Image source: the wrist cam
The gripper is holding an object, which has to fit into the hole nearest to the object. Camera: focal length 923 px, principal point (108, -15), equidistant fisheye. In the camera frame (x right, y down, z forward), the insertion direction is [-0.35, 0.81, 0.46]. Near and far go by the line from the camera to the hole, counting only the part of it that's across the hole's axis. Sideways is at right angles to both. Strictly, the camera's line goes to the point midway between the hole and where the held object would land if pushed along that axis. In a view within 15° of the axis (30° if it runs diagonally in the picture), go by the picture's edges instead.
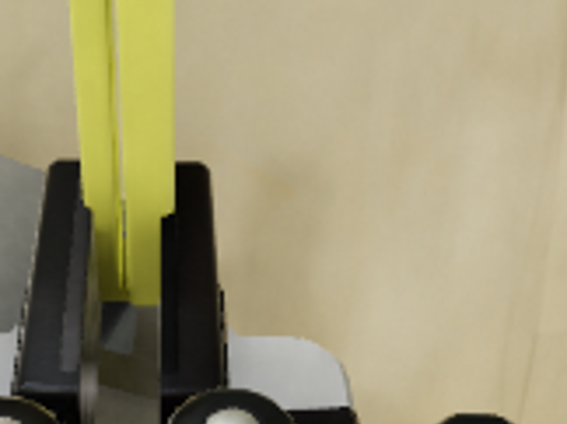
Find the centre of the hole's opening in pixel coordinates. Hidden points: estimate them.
(97, 308)
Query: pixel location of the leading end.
(132, 279)
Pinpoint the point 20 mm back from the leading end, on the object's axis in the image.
(129, 166)
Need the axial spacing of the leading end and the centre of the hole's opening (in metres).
0.0092
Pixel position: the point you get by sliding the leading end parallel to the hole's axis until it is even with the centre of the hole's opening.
(108, 320)
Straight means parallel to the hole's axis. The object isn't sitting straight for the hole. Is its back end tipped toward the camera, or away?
Toward
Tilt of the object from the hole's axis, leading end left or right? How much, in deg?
21 degrees right
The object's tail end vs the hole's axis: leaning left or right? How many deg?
21 degrees left
